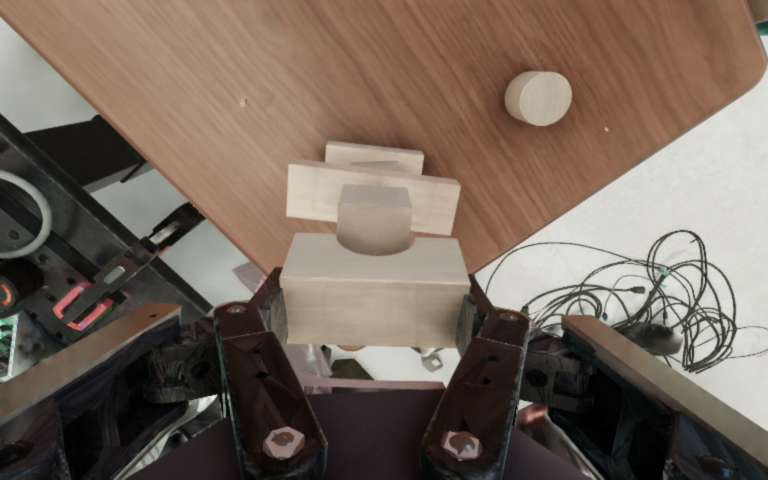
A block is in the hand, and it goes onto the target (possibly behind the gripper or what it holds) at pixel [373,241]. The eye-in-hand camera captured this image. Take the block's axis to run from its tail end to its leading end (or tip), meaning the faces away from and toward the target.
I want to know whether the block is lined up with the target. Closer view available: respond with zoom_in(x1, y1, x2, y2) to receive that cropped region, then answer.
zoom_in(230, 120, 460, 350)
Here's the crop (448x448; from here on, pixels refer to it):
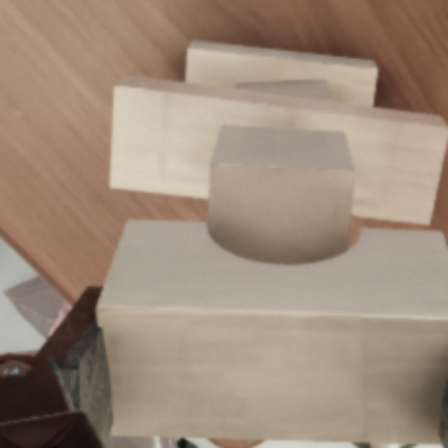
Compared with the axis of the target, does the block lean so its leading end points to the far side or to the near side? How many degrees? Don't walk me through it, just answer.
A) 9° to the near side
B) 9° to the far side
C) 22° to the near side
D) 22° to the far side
A
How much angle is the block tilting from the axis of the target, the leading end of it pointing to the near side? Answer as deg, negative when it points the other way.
9
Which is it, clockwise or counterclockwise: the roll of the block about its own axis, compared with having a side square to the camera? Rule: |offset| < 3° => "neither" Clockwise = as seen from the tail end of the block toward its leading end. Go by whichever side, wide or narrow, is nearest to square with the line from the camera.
neither
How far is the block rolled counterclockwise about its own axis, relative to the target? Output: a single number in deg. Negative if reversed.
1
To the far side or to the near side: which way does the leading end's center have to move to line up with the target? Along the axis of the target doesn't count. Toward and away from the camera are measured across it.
Near side
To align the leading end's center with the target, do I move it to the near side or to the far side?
Near side
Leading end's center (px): (282, 285)
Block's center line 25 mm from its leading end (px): (280, 368)
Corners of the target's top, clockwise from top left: (207, 162), (357, 170), (344, 306), (205, 300)
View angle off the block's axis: 35°
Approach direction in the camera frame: [-0.01, -0.39, 0.92]
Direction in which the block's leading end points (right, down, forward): [0.00, -0.53, 0.85]
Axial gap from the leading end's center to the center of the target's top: 5.1 mm
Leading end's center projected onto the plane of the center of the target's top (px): (283, 274)
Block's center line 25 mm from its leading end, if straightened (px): (282, 349)
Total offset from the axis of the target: 8.4 mm
